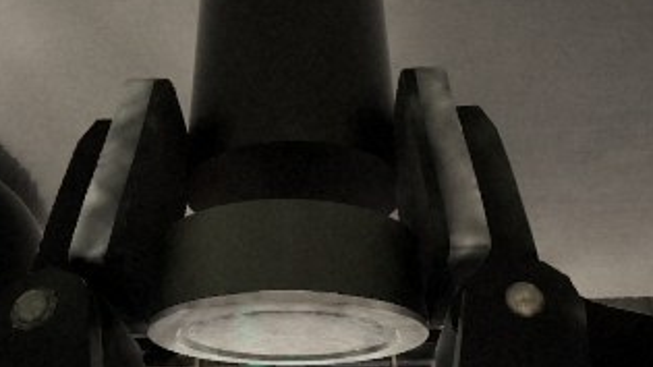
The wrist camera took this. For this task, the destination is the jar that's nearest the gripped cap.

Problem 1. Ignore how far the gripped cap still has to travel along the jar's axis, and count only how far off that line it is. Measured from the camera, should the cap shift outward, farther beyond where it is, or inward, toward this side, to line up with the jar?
Outward

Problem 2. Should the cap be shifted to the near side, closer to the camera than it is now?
No

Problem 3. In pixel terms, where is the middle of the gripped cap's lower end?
(288, 258)

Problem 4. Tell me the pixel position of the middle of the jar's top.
(294, 200)

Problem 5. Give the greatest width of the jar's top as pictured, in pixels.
221

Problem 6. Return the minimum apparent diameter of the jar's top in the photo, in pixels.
101

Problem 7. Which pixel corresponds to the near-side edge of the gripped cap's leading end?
(286, 198)

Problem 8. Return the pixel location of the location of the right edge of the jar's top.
(404, 198)

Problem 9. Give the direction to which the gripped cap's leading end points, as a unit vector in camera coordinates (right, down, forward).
[0.00, -0.90, 0.44]

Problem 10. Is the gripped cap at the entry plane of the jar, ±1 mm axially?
no

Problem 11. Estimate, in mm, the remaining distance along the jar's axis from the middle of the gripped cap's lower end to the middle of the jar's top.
15 mm

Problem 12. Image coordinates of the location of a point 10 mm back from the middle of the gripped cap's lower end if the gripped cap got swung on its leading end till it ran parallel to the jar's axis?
(288, 322)

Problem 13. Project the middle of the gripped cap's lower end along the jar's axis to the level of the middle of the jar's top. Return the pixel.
(287, 175)
